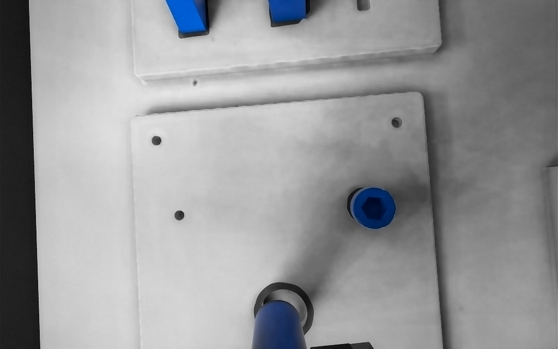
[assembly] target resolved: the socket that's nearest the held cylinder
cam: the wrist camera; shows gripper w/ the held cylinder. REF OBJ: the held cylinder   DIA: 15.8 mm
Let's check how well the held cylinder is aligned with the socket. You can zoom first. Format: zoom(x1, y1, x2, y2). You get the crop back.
zoom(230, 249, 330, 349)
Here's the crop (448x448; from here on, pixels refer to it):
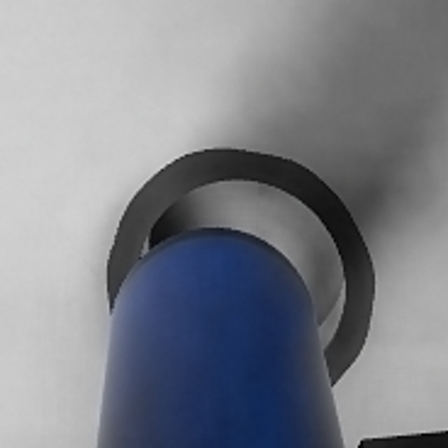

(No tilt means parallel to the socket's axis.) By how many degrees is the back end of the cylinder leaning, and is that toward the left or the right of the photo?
7°, toward the right.

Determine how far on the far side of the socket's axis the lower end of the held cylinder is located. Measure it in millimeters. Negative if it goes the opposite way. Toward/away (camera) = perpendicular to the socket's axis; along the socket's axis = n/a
0.8
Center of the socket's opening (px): (240, 286)
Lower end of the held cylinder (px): (213, 329)
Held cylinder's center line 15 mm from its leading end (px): (218, 423)
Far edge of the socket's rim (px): (216, 390)
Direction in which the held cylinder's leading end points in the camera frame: [-0.03, 0.03, 1.00]
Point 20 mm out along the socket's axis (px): (216, 399)
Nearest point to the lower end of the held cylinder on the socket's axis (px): (232, 323)
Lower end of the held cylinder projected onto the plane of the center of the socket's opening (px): (222, 291)
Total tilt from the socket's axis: 7°
